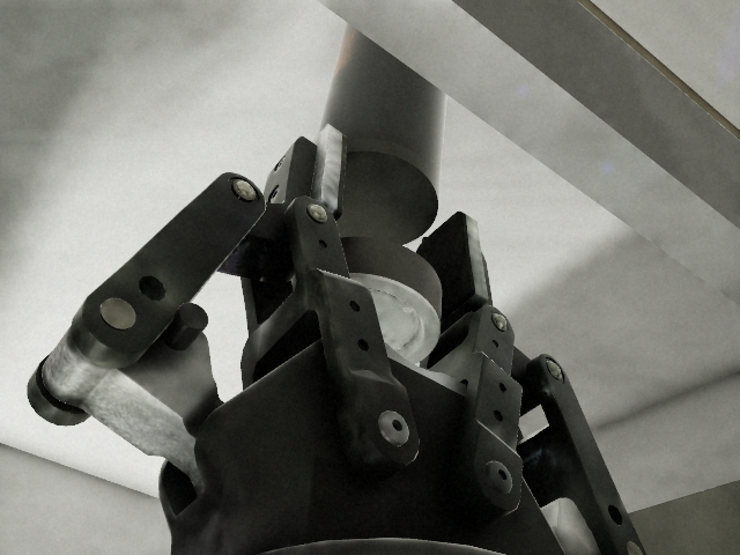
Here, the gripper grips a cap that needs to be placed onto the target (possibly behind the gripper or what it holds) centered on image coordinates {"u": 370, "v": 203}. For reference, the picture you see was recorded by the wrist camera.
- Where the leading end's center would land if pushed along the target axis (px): [378, 198]
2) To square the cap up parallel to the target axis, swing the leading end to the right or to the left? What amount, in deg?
Right, 0.7°
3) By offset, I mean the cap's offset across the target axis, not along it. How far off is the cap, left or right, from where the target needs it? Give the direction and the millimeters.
2.1 mm right
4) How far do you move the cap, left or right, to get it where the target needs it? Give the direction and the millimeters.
2.1 mm left
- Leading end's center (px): [365, 290]
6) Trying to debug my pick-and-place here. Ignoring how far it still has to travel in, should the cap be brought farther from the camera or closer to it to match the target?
Farther
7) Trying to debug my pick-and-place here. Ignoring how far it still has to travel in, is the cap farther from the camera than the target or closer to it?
Closer
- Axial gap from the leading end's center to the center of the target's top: 35.1 mm
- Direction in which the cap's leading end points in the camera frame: [0.09, -0.75, 0.66]
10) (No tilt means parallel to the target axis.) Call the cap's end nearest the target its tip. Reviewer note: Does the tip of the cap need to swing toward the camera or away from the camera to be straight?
The tip needs to swing 2.0° toward the camera.
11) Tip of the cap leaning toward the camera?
No
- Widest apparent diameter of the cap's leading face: 153 px
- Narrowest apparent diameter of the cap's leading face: 99 px
